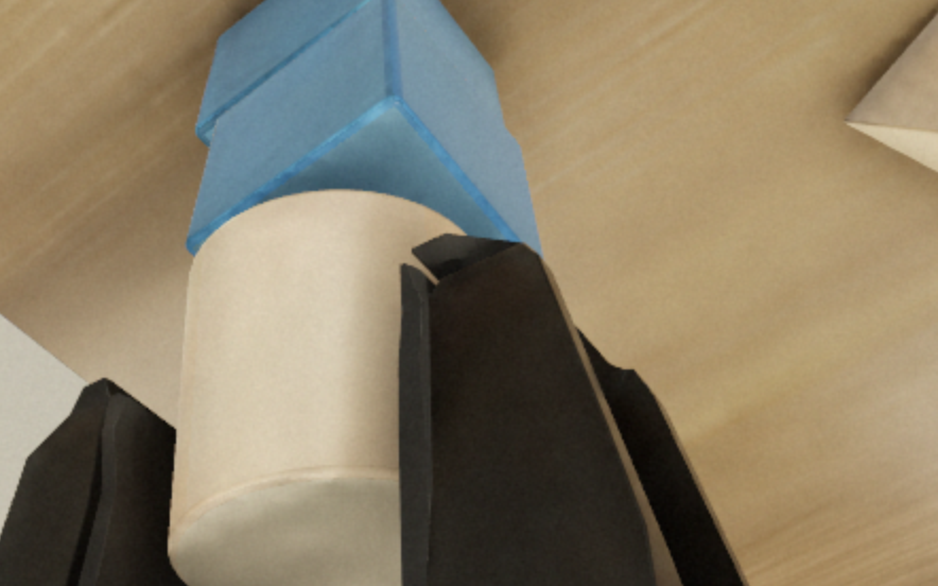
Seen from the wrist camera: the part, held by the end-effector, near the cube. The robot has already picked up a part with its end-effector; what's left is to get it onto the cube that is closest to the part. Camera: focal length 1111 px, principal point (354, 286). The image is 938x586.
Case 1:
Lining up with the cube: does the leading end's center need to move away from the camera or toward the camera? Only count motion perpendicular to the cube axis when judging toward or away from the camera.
away
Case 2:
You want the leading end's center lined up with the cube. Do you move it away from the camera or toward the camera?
away
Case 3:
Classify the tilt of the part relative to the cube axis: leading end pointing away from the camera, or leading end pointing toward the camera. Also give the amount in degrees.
toward, 14.2°
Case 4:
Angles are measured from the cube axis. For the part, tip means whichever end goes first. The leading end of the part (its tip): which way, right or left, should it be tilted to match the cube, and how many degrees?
Right, 2.6°
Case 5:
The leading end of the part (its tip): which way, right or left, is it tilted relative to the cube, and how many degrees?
Left, 2.6°
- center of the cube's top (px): (367, 263)
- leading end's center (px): (338, 288)
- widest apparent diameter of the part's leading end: 298 px
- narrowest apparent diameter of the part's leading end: 185 px
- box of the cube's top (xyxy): [176, 92, 555, 402]
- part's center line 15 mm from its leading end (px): (340, 417)
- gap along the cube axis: 8 mm
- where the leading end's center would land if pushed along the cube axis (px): (340, 244)
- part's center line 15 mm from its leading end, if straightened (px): (333, 390)
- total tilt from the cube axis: 14.5°
